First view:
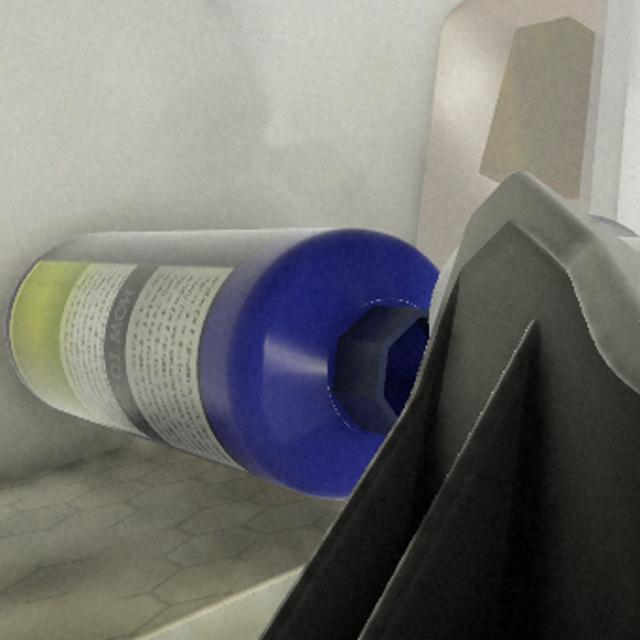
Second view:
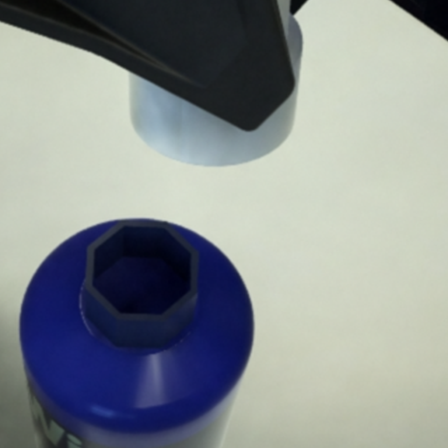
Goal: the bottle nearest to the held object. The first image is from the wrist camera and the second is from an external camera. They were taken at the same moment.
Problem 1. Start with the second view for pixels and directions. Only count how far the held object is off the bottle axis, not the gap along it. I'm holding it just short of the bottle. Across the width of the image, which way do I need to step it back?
To the left.

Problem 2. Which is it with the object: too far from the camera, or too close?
Too far from the camera, 13.4 mm.

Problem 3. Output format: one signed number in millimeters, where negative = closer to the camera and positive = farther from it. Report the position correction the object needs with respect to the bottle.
-13.4

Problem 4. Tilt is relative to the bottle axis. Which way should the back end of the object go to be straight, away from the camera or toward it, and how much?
Toward the camera, 15.9 degrees.

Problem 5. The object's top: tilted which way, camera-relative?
Away from the camera.

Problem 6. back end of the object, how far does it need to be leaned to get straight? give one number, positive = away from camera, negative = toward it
-15.9°

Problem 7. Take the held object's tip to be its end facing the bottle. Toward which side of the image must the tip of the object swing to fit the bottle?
Left
